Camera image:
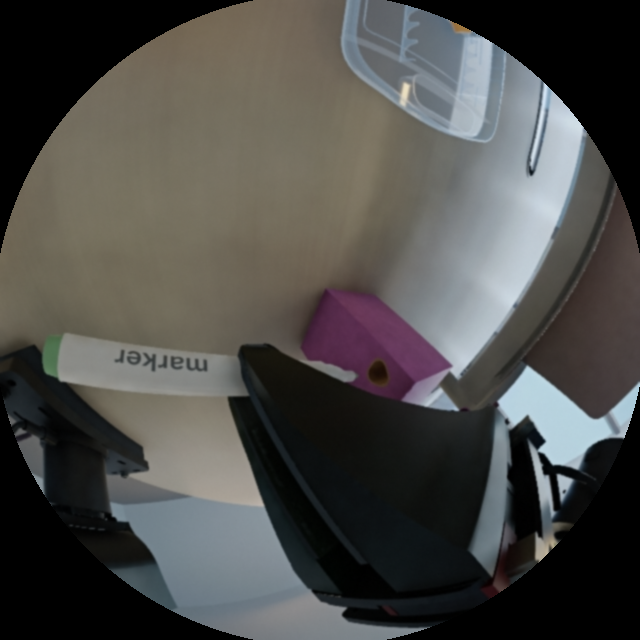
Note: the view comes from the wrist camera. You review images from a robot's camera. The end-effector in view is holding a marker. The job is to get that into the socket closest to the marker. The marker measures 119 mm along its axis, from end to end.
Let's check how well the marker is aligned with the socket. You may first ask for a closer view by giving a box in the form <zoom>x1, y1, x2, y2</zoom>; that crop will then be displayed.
<zoom>320, 330, 420, 430</zoom>
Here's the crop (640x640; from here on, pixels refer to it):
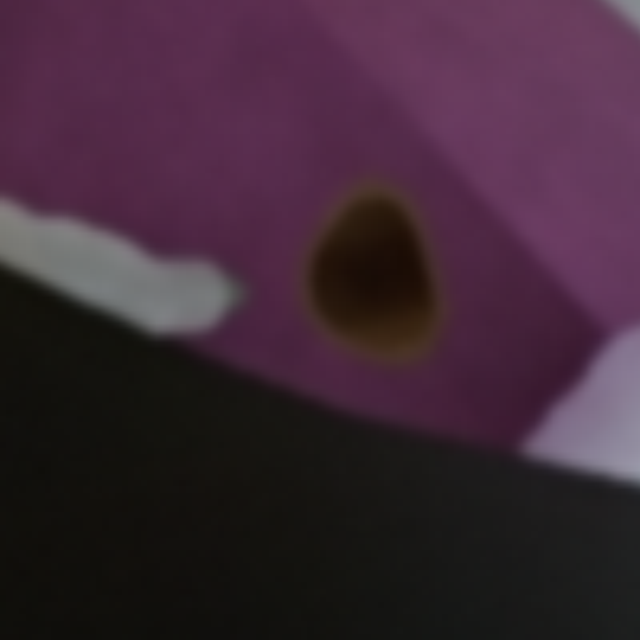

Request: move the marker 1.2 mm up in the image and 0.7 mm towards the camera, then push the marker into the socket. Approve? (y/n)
No. That move goes the wrong way. Tilt the marker's tail end 6 degrees down in the image and 8 degrees away from the camera, pivoting on its leading end. Move the marker 1.2 mm down in the image and 0.7 mm towards the camera. Then push it straight in.
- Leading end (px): [242, 292]
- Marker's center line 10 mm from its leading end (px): [155, 297]
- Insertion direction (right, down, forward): [0.80, 0.01, 0.60]
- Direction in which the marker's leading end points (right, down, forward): [0.73, 0.15, 0.66]
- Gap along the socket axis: 14.3 mm
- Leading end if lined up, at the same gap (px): [252, 306]
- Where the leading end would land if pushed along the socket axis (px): [362, 265]
